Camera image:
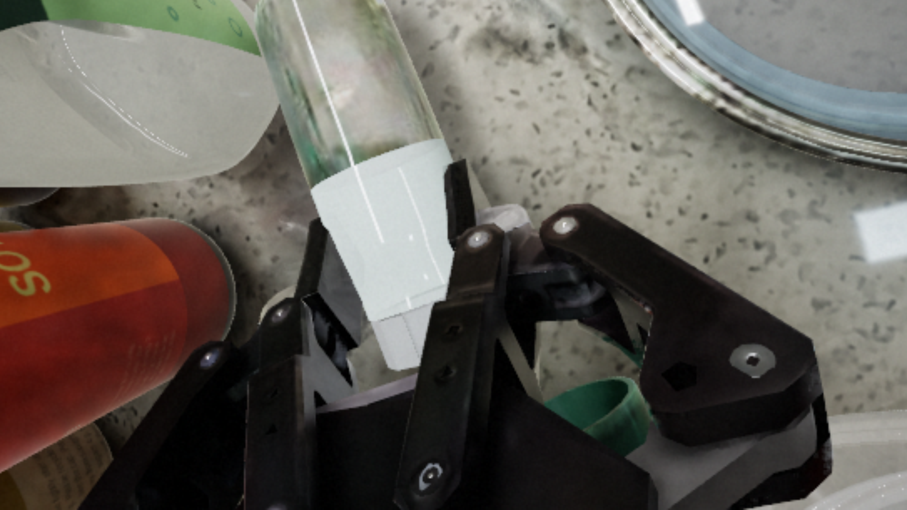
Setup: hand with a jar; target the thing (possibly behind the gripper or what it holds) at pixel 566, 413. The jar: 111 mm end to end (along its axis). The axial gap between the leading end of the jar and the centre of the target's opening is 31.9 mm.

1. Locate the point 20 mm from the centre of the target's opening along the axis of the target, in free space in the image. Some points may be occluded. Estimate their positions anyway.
[532, 348]
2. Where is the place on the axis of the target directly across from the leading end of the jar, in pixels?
[513, 310]
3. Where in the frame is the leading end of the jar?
[447, 343]
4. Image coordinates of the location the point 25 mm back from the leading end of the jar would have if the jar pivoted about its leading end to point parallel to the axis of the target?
[407, 266]
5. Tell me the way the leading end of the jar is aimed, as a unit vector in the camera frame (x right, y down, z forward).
[0.37, 0.93, -0.03]
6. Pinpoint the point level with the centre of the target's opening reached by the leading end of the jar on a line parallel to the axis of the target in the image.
[498, 444]
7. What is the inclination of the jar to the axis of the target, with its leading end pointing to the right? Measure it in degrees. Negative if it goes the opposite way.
-6
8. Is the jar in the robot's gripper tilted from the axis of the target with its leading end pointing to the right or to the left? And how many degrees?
6° left
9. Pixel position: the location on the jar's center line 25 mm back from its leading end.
[415, 263]
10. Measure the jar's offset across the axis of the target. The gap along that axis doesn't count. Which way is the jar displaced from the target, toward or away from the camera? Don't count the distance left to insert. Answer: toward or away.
away
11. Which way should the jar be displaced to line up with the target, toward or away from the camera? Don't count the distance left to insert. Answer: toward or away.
toward
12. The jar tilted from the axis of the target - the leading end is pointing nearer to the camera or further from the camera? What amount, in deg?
3° further
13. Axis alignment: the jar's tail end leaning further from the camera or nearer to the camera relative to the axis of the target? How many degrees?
3° nearer
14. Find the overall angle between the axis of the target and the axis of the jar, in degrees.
7
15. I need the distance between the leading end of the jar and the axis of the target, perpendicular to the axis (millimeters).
21.5
